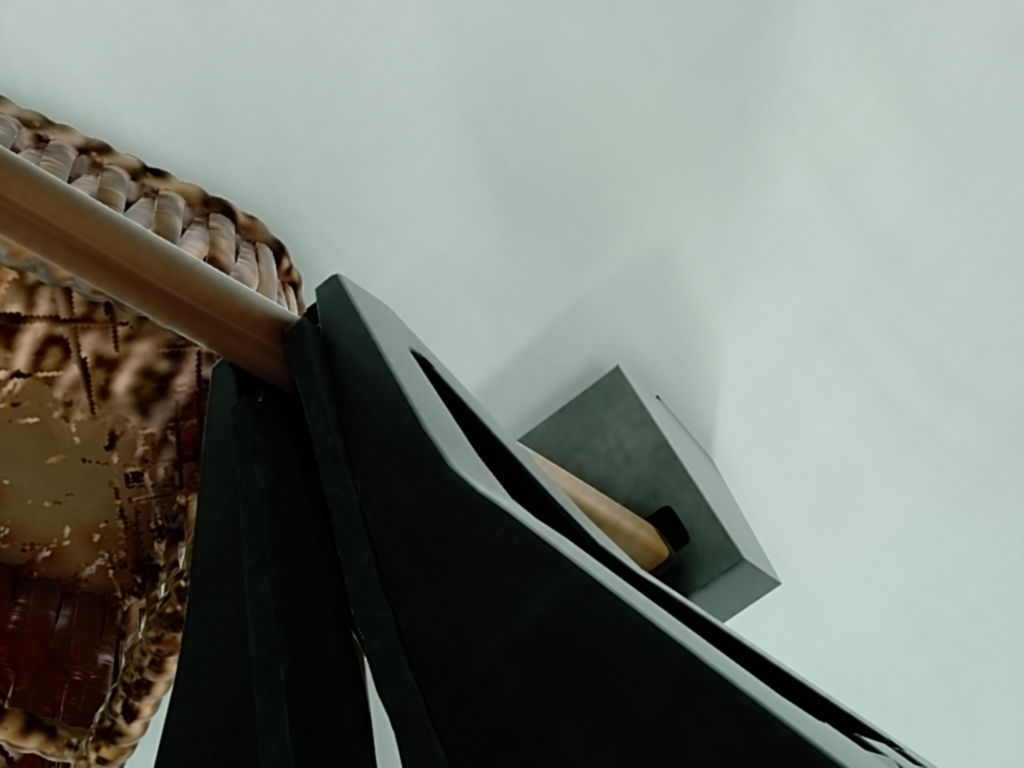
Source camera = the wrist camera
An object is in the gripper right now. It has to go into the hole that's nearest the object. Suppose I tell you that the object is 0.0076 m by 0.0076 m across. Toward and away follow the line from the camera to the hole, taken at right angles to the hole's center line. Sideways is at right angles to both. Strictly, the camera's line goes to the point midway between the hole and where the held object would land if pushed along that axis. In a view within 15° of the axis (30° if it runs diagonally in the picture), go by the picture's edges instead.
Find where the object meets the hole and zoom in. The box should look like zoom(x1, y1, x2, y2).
zoom(530, 450, 740, 660)
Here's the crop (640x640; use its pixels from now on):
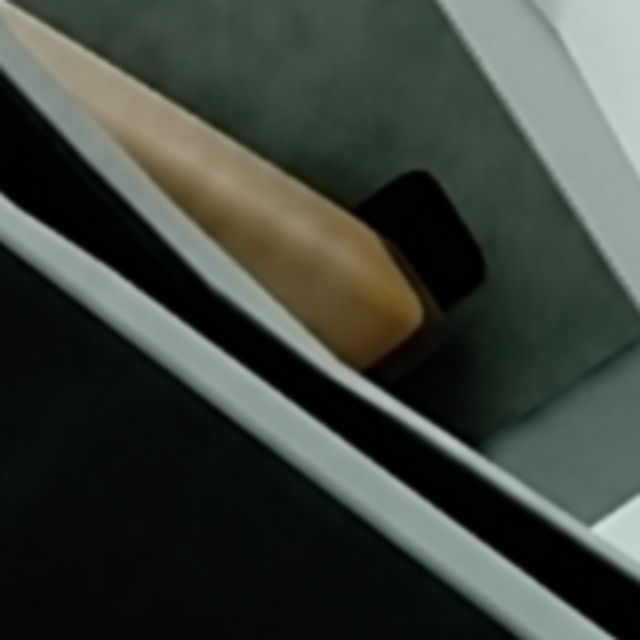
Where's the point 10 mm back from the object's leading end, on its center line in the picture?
(312, 289)
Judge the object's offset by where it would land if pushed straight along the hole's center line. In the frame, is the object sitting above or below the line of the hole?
Below
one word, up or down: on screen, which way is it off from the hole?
down
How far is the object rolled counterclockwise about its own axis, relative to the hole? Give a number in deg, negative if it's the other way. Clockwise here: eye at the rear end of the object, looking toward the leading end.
2
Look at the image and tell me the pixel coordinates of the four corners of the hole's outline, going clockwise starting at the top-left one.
(309, 239), (423, 159), (495, 273), (379, 355)
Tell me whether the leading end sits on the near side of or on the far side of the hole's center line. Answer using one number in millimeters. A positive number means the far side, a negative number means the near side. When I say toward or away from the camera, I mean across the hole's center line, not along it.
-2
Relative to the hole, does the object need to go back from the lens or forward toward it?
Back from the lens, 2 mm.
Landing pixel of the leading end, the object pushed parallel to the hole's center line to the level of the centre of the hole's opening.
(394, 335)
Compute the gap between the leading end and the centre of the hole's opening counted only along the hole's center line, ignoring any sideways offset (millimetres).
3
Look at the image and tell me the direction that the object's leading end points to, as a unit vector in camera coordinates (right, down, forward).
[0.43, 0.31, 0.85]
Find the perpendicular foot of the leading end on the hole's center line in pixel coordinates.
(380, 243)
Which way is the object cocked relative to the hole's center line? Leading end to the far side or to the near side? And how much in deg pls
1 degree to the far side
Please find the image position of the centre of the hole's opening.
(401, 256)
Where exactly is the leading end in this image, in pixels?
(373, 323)
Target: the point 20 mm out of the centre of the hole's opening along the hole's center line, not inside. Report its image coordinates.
(273, 176)
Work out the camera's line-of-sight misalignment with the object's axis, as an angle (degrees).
22
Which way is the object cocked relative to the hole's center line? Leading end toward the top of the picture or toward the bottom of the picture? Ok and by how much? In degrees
0 degrees
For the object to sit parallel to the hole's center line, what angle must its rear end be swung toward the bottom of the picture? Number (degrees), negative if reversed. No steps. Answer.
0
